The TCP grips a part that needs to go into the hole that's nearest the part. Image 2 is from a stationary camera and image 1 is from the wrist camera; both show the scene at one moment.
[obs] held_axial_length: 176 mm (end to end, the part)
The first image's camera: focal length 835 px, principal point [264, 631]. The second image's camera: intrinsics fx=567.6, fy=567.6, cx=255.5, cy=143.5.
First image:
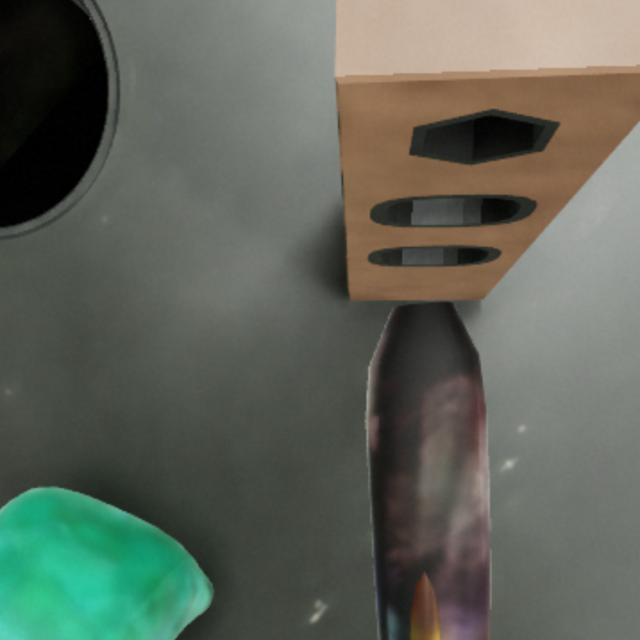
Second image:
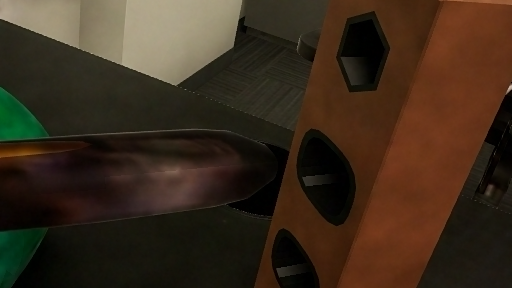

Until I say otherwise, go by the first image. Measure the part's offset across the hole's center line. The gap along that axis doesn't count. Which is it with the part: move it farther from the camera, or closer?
Move it farther from the camera, 3.6 mm.
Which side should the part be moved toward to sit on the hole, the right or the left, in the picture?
right
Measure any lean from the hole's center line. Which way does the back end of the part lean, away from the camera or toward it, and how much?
Toward the camera, 3 degrees.
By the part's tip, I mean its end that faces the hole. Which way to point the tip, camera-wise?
Toward the camera.
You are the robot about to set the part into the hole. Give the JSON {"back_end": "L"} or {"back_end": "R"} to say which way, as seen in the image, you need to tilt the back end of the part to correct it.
{"back_end": "L"}
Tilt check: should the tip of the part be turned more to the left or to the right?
right
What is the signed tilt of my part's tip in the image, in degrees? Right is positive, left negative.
-3°
